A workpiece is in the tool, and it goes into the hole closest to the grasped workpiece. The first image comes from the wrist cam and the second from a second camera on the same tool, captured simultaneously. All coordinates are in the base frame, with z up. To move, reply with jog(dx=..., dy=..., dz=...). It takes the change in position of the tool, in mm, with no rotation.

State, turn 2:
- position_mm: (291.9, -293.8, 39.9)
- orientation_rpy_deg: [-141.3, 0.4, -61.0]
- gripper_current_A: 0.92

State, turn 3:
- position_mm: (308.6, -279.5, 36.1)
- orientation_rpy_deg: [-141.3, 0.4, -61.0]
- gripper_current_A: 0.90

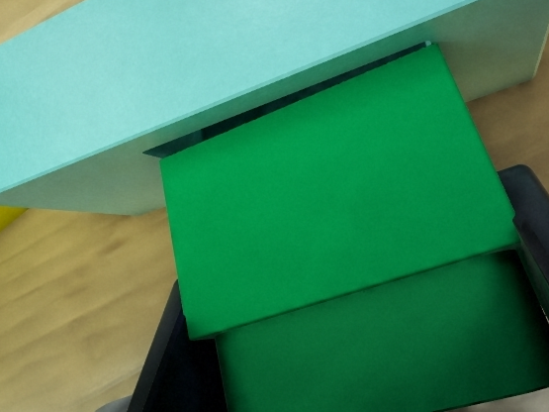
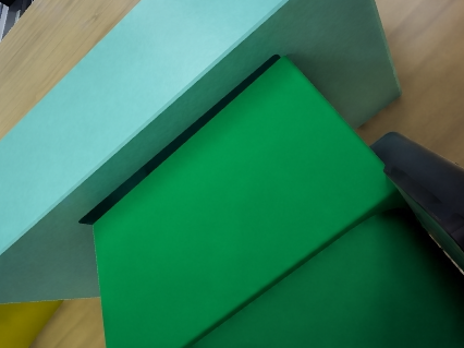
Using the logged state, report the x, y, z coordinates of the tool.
(308.6, -279.5, 36.1)
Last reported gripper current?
0.90 A
